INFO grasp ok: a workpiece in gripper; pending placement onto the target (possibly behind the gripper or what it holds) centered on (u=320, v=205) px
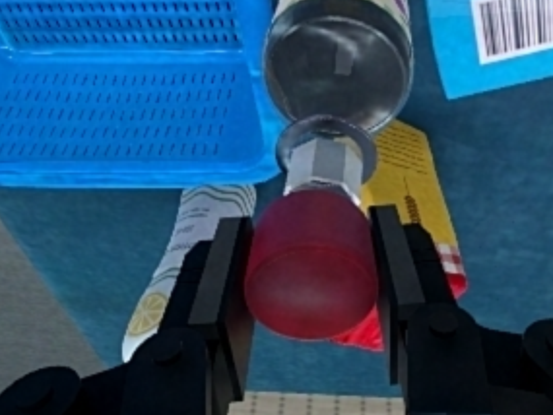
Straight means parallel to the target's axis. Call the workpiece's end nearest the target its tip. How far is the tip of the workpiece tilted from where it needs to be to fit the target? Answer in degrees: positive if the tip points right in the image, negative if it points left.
-4°

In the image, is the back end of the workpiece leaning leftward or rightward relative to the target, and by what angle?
Rightward, 4°

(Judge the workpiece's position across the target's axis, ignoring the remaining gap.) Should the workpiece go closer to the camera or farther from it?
Farther

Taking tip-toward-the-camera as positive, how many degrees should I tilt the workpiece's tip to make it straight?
14 degrees

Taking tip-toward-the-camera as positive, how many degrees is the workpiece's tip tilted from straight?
-14 degrees

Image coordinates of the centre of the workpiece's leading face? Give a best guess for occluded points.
(313, 239)

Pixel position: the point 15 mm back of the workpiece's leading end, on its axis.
(312, 279)

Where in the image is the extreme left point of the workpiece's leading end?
(253, 234)

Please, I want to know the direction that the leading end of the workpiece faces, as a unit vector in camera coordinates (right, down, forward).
[-0.07, -0.51, 0.86]

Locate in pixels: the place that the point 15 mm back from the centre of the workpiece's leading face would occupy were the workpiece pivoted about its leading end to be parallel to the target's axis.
(306, 289)

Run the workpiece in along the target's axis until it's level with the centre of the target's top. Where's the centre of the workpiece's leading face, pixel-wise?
(321, 177)
